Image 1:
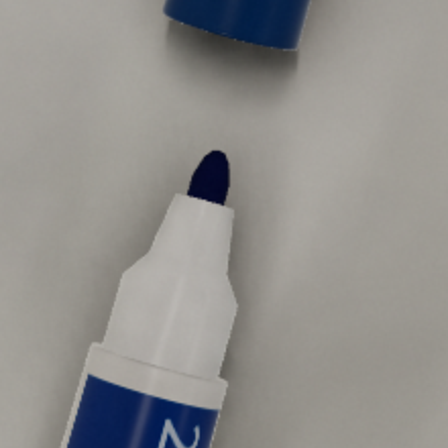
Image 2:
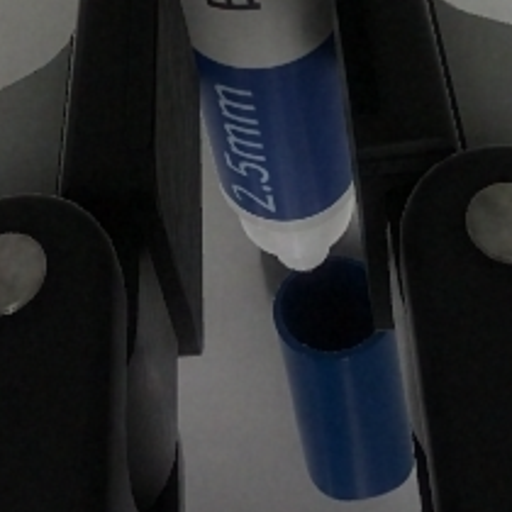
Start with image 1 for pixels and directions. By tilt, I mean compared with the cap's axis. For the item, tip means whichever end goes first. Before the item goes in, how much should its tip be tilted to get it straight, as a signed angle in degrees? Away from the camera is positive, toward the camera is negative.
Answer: -14°
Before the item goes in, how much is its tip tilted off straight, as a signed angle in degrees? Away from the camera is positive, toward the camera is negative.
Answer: +14°
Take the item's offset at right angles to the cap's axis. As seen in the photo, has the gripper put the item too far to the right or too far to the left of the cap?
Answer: It has put it too far to the right.
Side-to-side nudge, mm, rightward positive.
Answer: -2.4 mm
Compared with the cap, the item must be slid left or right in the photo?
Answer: Left
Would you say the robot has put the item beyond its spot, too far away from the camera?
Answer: No
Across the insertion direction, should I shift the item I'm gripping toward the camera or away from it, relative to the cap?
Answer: I should shift it away from the camera.
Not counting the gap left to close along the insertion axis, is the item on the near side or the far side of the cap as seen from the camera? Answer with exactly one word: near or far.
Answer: near
